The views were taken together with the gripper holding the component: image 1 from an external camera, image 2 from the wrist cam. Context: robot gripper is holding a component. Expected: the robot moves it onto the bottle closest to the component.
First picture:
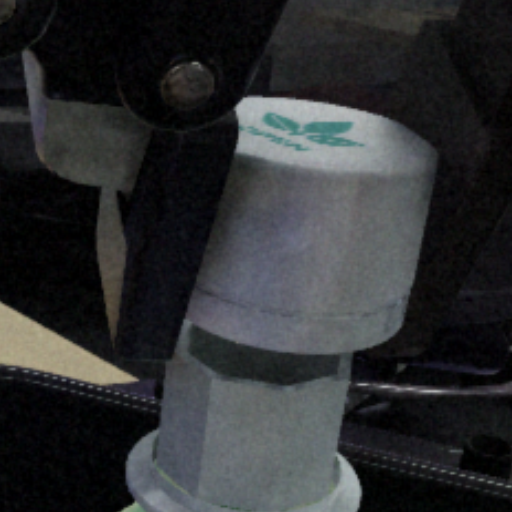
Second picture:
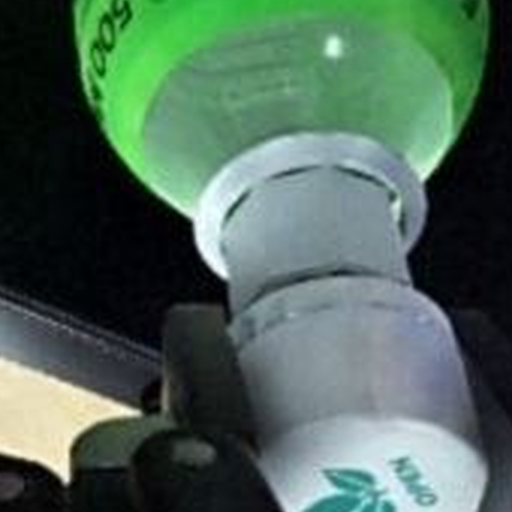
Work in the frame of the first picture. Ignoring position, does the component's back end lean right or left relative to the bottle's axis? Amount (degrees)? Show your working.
Leading end at (283, 299)
20 mm back along its center line: (309, 136)
If it were straight, that would be at (308, 135)
The difference has a component of 0.8 px right
At about 8.87 px/mm, that's 0.8 / 8.87 = 0.1 mm
Its back end leans asin(0.1 / 20) = 0° that way
=> 0°
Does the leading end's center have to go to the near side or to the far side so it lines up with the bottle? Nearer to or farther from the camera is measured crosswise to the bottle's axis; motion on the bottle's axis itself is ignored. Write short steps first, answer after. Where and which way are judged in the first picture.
The first picture: leading end at (283, 299), bottle at (262, 347)
The second picture: leading end at (331, 358), bottle at (326, 325)
Let g be the gap along the axis, d the offset away from the first picture's camera, and s the offset to the right in the first picture
s ≈ 1.7 mm
In the first picture it looks 6.1 mm out along the axis: 0.91 g + 0.4 d = 6.1
In the second picture it looks -0.1 mm across the axis (right is positive): -0.58 d - 0.82 s = -0.1
Solving: g = 7.7 mm, d = -2.2 mm
=> far side
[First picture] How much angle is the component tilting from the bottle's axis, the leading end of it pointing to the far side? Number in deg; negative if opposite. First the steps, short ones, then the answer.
Leading end at (283, 299)
20 mm back along its center line: (309, 136)
If it were straight, that would be at (308, 135)
The difference has a component of 1.6 px to the near side
At about 2.01 px/mm, that's 1.6 / 2.01 = 0.8 mm
Its back end leans asin(0.8 / 20) = 2° that way, so its leading end points to the far side
=> 2
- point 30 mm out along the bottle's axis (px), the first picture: (297, 108)
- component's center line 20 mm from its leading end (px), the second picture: (357, 494)
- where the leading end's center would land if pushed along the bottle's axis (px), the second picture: (324, 311)
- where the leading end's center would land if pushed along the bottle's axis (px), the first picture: (275, 356)
